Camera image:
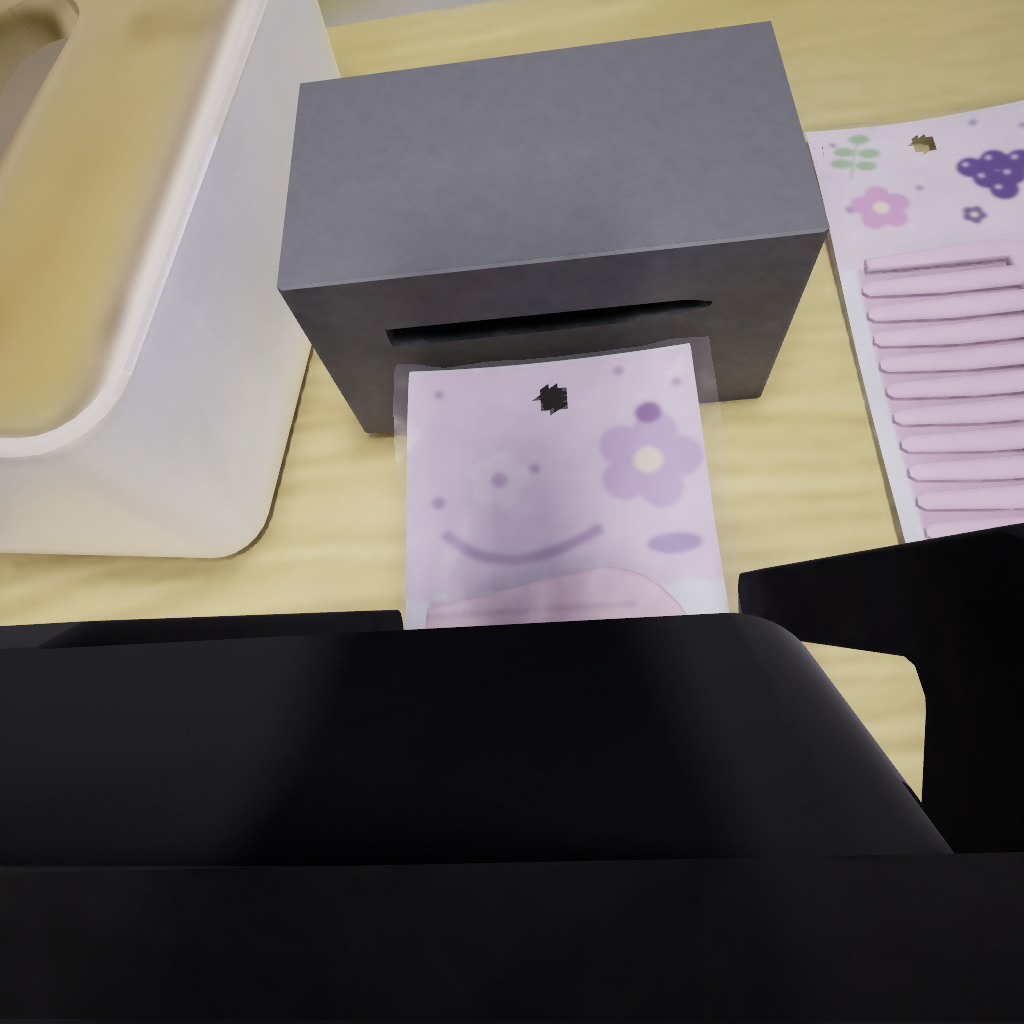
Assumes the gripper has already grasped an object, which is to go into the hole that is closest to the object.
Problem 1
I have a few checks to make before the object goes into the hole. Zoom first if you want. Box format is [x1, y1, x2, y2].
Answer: [250, 260, 790, 800]
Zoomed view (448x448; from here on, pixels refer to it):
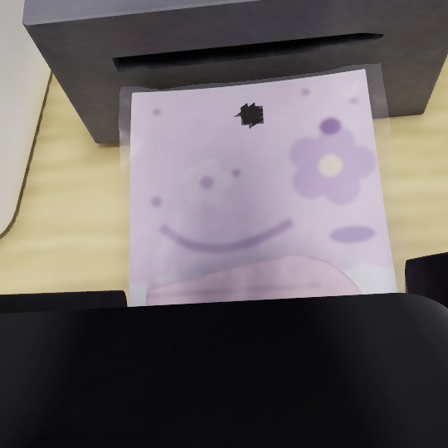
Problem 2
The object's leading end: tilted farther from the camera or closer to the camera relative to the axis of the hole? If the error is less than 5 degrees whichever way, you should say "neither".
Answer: neither
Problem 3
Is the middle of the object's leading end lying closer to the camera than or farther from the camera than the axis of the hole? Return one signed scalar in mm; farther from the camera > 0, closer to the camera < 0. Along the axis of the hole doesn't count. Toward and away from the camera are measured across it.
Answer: 4.8
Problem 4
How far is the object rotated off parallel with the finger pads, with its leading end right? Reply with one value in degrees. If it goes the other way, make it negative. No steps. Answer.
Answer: -1
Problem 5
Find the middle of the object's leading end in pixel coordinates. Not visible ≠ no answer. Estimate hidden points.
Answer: (248, 76)
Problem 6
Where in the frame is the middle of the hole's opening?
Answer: (246, 52)
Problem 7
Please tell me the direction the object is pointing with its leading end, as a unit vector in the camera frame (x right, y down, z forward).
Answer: [-0.05, -0.93, 0.37]
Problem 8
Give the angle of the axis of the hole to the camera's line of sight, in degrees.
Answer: 52 degrees
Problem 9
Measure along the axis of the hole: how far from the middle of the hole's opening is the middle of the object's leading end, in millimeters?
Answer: 3.7 mm
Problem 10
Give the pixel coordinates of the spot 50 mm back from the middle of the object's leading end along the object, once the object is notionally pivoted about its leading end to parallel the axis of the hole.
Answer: (262, 268)
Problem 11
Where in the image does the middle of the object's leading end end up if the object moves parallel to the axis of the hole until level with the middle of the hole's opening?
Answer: (247, 64)
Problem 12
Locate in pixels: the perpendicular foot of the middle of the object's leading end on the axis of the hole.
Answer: (247, 64)
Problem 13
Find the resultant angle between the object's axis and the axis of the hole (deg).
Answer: 1 degree
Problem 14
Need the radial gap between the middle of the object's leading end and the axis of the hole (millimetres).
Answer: 4.8 mm
